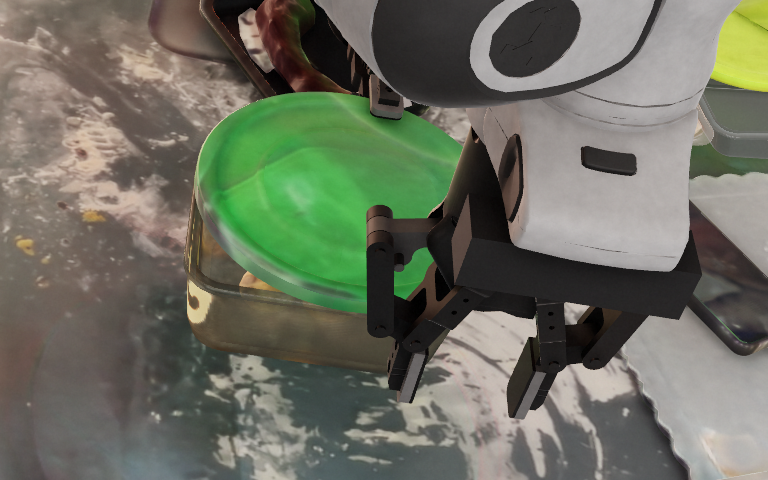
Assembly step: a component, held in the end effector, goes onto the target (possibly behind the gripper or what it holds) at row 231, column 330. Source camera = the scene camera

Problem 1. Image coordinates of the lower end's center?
[348, 201]
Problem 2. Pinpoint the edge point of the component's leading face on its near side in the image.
[319, 305]
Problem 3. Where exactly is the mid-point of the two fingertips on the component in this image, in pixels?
[383, 117]
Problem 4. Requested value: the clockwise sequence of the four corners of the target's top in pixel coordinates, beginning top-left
[198, 140], [461, 185], [471, 328], [180, 284]
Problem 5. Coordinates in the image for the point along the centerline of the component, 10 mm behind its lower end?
[351, 189]
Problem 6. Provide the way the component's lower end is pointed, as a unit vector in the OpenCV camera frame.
[-0.22, 0.72, 0.66]
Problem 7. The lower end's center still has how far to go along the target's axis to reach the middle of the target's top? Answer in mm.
17.4 mm
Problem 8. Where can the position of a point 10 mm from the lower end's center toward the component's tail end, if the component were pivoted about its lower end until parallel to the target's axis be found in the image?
[351, 189]
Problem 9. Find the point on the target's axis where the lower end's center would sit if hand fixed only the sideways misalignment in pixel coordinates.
[335, 211]
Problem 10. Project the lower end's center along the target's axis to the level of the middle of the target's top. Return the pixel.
[343, 220]
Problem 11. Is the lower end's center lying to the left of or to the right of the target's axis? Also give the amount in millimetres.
Right, 6.1 mm
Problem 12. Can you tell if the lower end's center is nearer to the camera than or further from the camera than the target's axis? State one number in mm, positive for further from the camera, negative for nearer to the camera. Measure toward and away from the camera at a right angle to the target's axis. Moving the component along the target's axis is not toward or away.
+13.2
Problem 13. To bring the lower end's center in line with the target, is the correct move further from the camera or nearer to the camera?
Nearer
